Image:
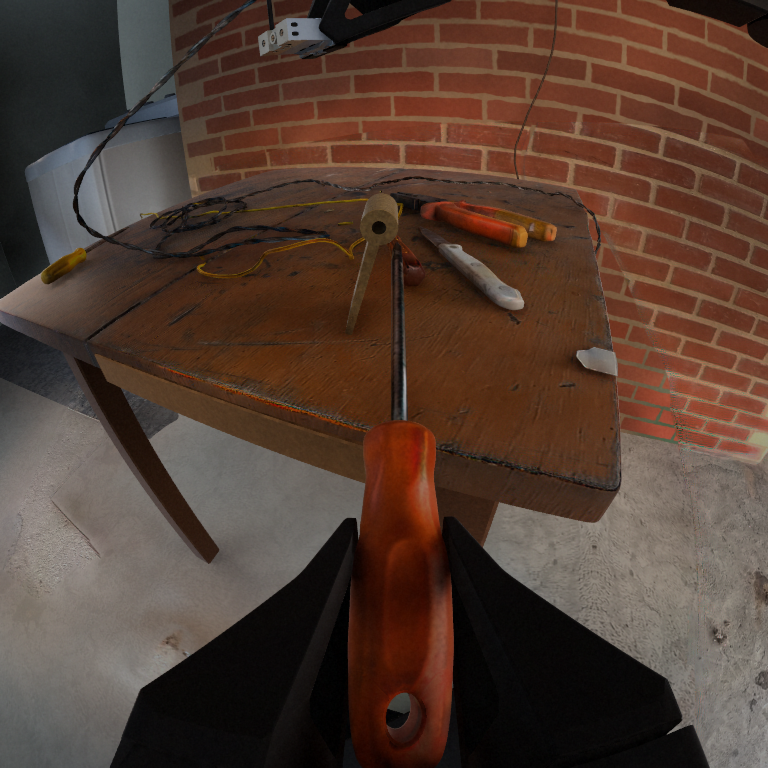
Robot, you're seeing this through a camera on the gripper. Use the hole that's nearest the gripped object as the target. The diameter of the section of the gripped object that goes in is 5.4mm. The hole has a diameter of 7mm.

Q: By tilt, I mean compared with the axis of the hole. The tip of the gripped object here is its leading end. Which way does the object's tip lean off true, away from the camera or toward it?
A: Toward
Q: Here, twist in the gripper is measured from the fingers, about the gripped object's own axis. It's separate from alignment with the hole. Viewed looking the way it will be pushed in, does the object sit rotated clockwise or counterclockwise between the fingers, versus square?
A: clockwise
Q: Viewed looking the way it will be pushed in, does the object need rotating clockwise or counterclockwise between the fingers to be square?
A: counterclockwise
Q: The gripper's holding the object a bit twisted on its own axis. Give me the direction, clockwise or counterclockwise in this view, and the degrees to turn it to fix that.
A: Counterclockwise, 23°
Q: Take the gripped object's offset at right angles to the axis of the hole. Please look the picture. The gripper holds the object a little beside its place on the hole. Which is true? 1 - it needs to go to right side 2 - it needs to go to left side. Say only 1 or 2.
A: 2
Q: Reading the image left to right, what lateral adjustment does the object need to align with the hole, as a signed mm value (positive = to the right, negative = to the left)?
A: -9 mm
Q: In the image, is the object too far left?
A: No
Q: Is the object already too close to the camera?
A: No
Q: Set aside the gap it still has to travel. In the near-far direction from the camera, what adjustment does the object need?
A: Move it nearer the camera.
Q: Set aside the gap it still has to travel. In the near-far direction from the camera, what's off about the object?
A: It's too far from the camera.
